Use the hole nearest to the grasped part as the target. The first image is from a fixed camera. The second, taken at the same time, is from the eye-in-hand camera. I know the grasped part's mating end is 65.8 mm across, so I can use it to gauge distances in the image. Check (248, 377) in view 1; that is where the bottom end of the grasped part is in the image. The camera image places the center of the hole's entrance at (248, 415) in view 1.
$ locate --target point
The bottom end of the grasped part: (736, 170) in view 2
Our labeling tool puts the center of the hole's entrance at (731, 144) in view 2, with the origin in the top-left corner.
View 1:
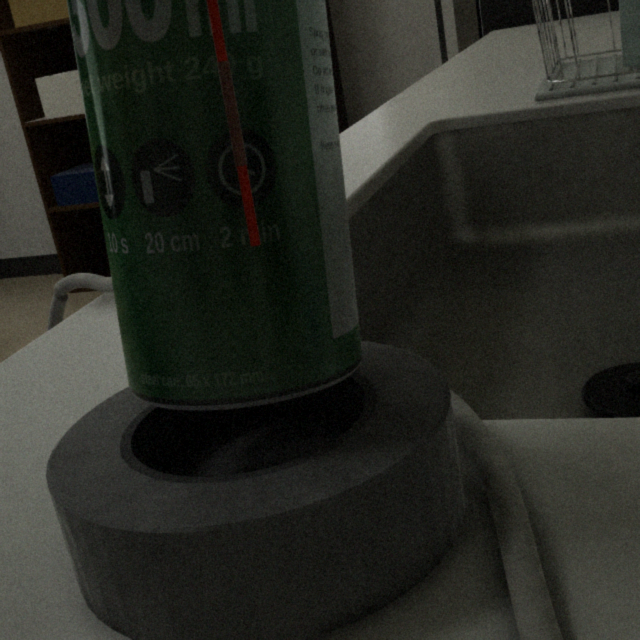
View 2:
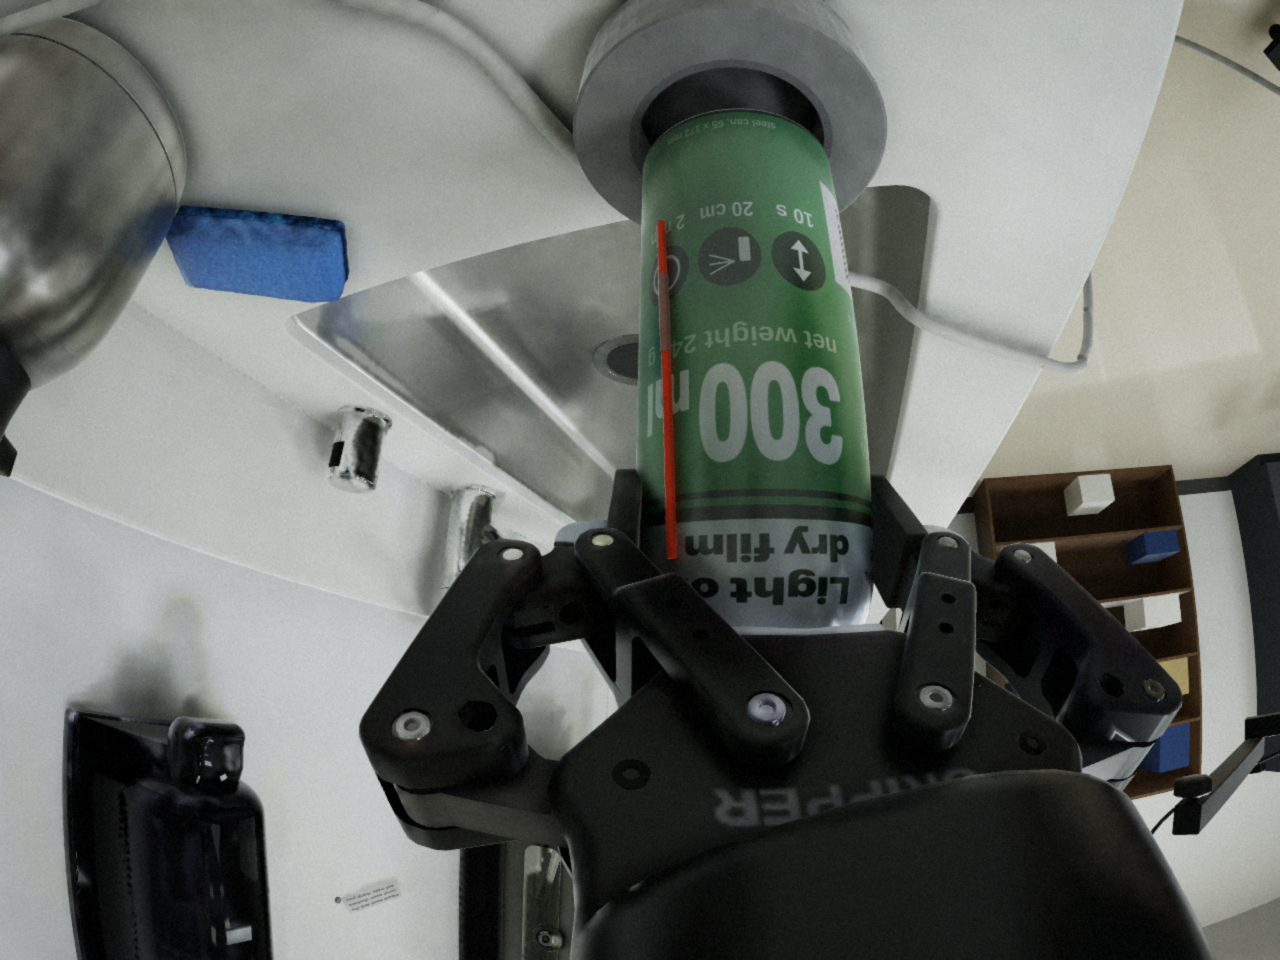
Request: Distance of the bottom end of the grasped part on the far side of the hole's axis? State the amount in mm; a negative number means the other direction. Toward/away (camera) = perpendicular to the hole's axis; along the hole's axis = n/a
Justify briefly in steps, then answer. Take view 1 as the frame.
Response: View 1: leading end at (248, 377), hole at (248, 415)
View 2: leading end at (736, 170), hole at (731, 144)
Let g be the gap along the axis, d the offset away from view 1's camera, and s the offset to the right in view 1
s ≈ 2.1 mm
In view 1 it looks 10.5 mm out along the axis: 0.91 g + 0.41 d = 10.5
In view 2 it looks 0.8 mm across the axis (right is positive): 0.56 d - 0.83 s = 0.8
Solving: g = 9.5 mm, d = 4.5 mm
So: 4.5
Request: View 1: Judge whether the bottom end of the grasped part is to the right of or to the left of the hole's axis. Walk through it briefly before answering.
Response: Leading end at (248, 377), hole at (248, 415)
Gap along the axis ≈ 9.5 mm
Pushed straight in, it lands at (254, 407)
Its miss has a component of 7.5 px right
Scale that way ≈ 3.53 px/mm
Offset = 7.5 / 3.53 = 2.1 mm
So: Right
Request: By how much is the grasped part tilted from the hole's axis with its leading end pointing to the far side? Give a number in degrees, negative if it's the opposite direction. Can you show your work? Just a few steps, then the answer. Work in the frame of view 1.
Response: Leading end at (248, 377)
50 mm back along its center line: (224, 201)
If it were straight, that would be at (211, 206)
The difference has a component of 4.2 px to the far side
At about 0.7 px/mm, that's 4.2 / 0.7 = 6.0 mm
Its rear end leans asin(6.0 / 50) = 7° that way, so its leading end points to the near side
So: -7
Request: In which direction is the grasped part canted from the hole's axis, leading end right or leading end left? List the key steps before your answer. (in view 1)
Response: Leading end at (248, 377)
50 mm back along its center line: (224, 201)
If it were straight, that would be at (211, 206)
The difference has a component of 14.2 px right
At about 3.74 px/mm, that's 14.2 / 3.74 = 3.8 mm
Its rear end leans asin(3.8 / 50) = 4° that way, so its leading end points left
So: Left
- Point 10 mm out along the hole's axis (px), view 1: (241, 383)
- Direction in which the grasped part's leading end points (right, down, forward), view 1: [0.11, 0.97, 0.21]
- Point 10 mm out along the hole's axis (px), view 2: (733, 161)
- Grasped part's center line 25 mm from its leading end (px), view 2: (740, 224)
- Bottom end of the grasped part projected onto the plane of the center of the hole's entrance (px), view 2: (734, 154)
